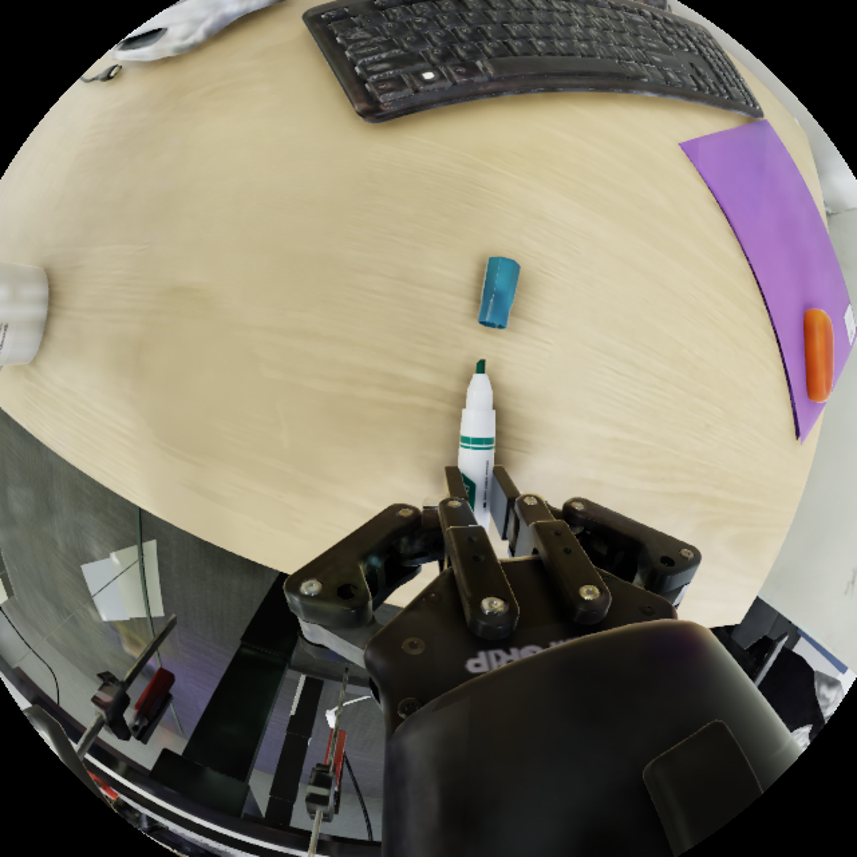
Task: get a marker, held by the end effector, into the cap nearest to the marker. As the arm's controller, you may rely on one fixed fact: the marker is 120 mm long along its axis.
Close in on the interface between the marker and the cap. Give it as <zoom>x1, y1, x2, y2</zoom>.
<zoom>410, 270, 550, 410</zoom>
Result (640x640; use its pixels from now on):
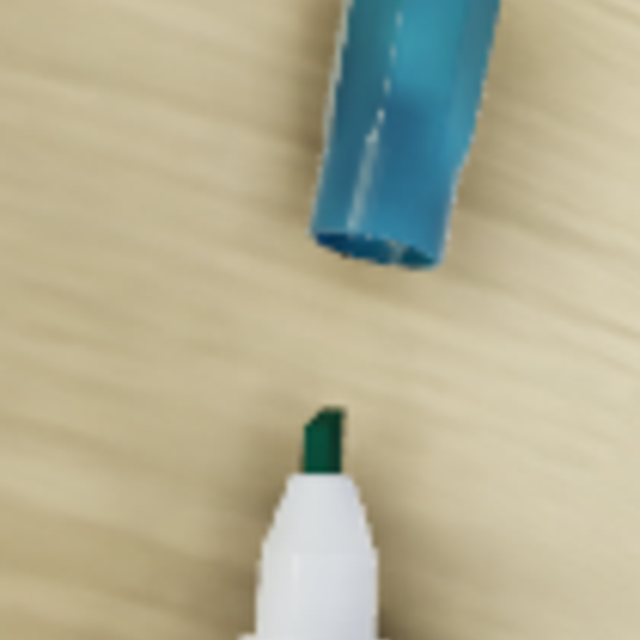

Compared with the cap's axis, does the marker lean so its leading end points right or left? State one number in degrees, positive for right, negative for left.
-10

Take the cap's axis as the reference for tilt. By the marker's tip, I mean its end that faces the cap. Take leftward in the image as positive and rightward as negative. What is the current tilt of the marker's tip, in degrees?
10°

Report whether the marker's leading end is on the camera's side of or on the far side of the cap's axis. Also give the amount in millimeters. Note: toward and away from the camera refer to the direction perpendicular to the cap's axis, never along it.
Can't tell exactly from this view: somewhere between 0.0 mm and 14.0 mm to the far side. A closer look or another angle would help.

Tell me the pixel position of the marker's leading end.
(328, 405)

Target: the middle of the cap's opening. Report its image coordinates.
(374, 250)

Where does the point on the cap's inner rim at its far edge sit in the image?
(372, 262)

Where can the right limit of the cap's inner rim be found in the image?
(434, 264)

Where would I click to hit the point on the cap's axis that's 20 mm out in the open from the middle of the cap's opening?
(337, 436)

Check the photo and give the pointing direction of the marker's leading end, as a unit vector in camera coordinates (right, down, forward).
[0.04, -0.99, -0.12]

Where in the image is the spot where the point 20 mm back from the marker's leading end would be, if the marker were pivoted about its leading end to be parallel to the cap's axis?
(289, 591)

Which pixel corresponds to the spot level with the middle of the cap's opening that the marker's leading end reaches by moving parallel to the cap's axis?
(359, 251)

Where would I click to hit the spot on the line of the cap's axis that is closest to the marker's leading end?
(343, 407)
